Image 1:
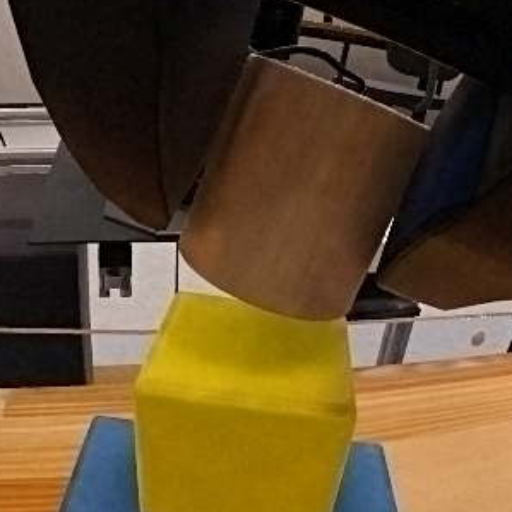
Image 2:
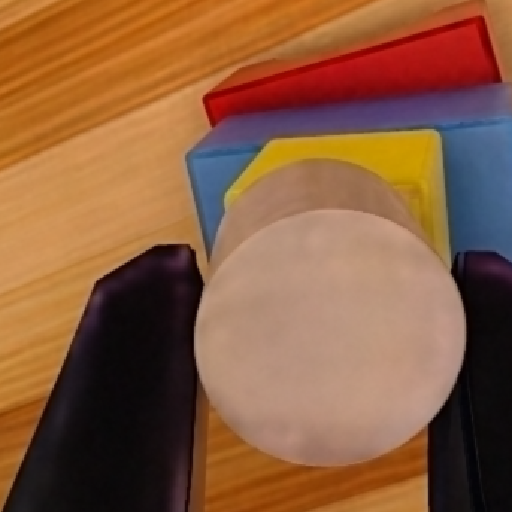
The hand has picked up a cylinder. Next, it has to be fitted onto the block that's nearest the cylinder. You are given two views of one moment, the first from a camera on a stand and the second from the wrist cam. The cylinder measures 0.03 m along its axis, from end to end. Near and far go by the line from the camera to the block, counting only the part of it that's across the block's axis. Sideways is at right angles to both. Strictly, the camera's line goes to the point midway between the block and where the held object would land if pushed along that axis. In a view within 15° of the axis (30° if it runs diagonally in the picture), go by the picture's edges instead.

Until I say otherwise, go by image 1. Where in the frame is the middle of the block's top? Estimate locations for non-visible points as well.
(254, 342)
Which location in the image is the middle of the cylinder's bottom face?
(264, 273)
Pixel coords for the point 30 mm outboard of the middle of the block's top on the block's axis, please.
(280, 142)
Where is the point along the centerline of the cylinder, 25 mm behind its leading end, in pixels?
(328, 121)
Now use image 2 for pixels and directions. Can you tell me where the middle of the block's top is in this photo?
(333, 281)
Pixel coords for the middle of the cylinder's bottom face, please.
(319, 259)
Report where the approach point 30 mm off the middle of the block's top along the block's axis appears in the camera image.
(290, 393)
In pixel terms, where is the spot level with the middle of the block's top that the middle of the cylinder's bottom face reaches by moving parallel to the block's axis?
(329, 237)
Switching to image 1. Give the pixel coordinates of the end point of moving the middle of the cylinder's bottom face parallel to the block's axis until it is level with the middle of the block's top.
(258, 319)
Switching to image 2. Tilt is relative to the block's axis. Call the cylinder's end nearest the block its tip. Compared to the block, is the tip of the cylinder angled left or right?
Left.
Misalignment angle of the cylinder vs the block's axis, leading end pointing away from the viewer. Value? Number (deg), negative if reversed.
12
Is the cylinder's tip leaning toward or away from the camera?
It's leaning away from the camera.
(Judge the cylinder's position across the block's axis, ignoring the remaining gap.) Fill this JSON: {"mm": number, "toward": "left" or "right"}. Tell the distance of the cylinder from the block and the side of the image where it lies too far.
{"mm": 3.1, "toward": "left"}
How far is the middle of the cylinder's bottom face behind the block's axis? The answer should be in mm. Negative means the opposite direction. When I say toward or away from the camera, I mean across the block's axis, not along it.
-6.3
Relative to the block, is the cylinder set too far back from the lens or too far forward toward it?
Too far forward toward the lens, 6.3 mm.
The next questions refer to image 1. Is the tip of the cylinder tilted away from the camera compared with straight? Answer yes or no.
no
